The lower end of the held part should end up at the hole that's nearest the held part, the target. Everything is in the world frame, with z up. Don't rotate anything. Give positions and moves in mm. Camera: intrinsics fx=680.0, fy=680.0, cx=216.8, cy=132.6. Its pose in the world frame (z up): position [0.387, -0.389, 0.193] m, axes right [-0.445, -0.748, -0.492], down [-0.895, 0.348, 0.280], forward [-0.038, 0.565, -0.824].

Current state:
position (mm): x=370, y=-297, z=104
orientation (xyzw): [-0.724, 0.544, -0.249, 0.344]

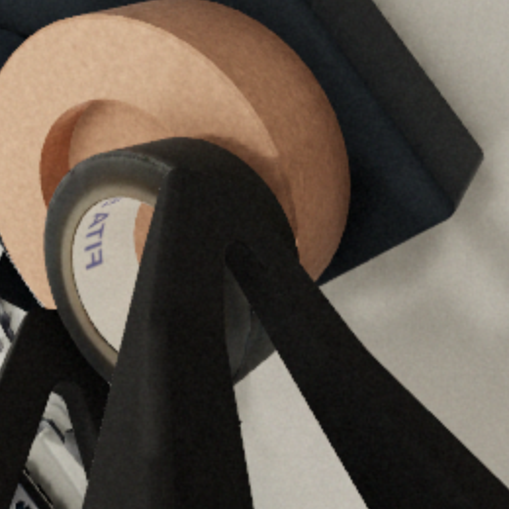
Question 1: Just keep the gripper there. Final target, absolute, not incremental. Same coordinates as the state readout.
x=370, y=-297, z=104
